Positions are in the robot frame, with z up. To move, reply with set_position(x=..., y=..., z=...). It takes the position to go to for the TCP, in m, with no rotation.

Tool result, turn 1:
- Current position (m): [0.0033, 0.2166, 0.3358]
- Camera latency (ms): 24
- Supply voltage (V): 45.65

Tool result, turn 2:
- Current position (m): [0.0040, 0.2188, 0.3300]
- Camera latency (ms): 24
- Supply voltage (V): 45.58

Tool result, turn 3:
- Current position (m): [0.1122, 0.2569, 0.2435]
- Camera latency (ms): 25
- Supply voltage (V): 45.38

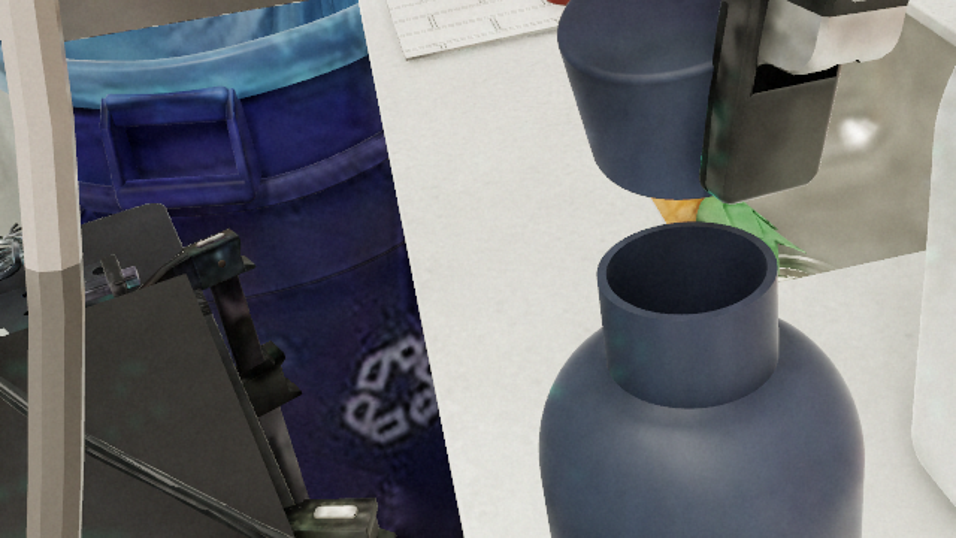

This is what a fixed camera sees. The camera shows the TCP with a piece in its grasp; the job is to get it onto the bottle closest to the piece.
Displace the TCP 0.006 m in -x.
set_position(x=0.1062, y=0.2569, z=0.2435)
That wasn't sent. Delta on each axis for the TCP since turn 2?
[0.1082, 0.0381, -0.0865]
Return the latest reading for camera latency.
25 ms
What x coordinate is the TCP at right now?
0.1122 m
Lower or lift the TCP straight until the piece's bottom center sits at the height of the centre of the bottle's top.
set_position(x=0.1122, y=0.2569, z=0.2129)
